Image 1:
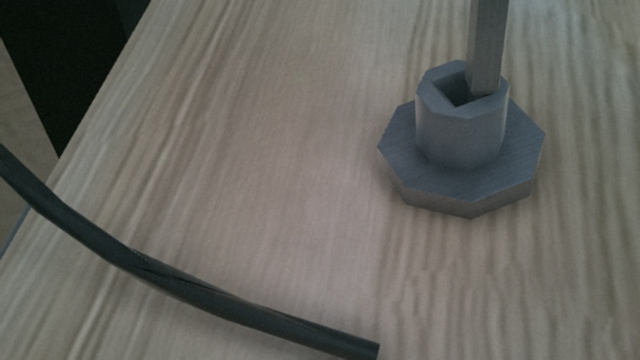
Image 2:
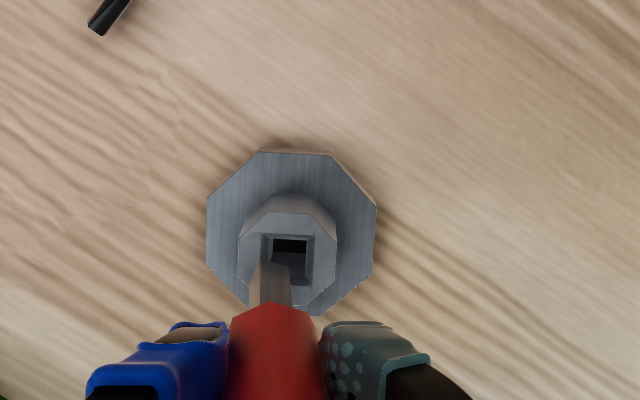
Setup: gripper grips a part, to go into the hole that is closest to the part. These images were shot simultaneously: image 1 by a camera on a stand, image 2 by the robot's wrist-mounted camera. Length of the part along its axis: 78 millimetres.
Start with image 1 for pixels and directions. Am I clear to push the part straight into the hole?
No. Tilt the part's back end 7° nearer to the camera, pivoting on its leading end. Turn it 17° anticlockwise, as seen from its back end. Shift the part 0.0050 m to the left and 0.0018 m further from the camera. Then slide it straight in.
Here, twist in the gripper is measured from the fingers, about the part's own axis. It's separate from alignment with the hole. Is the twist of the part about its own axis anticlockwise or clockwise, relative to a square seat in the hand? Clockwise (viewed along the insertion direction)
clockwise
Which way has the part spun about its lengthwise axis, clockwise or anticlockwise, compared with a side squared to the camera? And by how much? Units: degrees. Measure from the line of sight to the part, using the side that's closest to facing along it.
anticlockwise, 17°
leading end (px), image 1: (481, 89)
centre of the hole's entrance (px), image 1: (462, 87)
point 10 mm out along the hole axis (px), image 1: (463, 58)
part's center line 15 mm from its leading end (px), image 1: (485, 39)
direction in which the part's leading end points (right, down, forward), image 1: [0.07, 0.76, 0.64]
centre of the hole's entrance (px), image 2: (286, 259)
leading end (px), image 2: (268, 272)
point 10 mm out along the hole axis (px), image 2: (284, 273)
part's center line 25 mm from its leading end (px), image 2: (271, 322)
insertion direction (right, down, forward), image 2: [0.00, -0.24, 0.97]
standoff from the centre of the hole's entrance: 0.0010 m
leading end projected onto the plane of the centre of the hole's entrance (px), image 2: (269, 271)
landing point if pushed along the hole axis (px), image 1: (480, 91)
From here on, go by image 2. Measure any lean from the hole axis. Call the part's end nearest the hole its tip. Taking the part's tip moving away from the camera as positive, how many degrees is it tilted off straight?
-4°
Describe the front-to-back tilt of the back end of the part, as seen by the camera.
Leaning away from the camera
